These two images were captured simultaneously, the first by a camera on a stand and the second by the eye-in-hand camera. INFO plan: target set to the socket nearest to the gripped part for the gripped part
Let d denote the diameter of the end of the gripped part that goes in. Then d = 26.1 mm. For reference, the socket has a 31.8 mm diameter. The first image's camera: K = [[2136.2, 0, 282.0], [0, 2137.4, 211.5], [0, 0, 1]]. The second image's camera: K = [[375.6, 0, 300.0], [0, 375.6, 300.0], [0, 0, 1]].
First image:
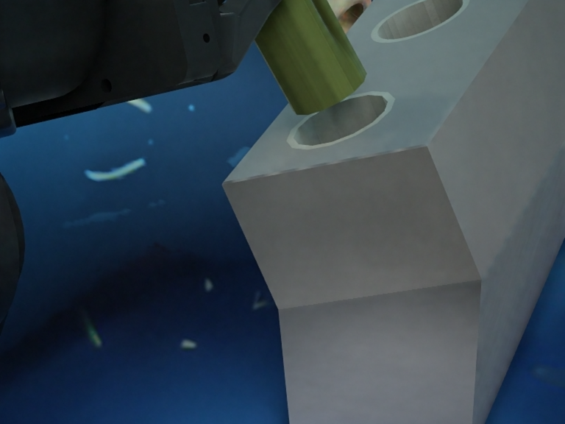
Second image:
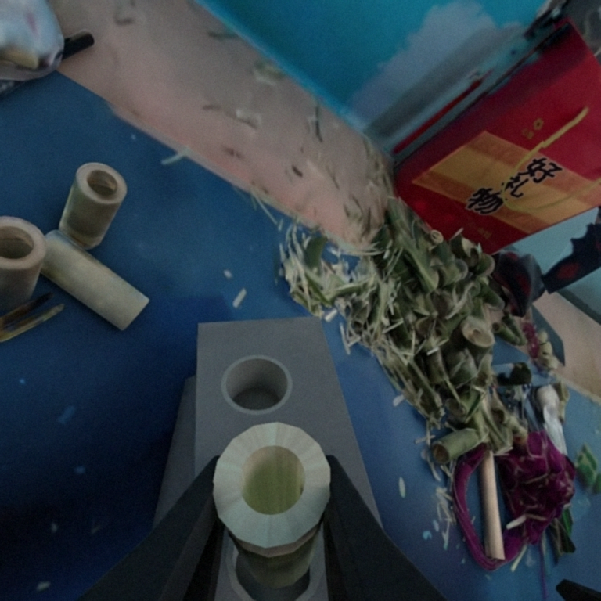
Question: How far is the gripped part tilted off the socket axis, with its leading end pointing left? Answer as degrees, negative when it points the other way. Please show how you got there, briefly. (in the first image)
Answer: Leading end at (329, 92)
30 mm back along its center line: (284, 11)
If it were straight, that would be at (293, 7)
The difference has a component of 9.8 px left
At about 3.25 px/mm, that's 9.8 / 3.25 = 3.0 mm
Its tail end leans asin(3.0 / 30) = 6° that way, so its leading end points right
Answer: -6
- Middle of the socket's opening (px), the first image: (340, 119)
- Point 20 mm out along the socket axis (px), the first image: (316, 64)
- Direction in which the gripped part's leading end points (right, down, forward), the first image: [0.47, 0.81, 0.35]
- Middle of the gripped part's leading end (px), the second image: (278, 542)
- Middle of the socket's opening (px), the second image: (276, 551)
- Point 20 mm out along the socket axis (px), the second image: (279, 534)
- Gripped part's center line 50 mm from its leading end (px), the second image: (273, 497)
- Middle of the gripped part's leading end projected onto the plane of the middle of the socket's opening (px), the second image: (276, 550)
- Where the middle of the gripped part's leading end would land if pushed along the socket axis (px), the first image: (341, 119)
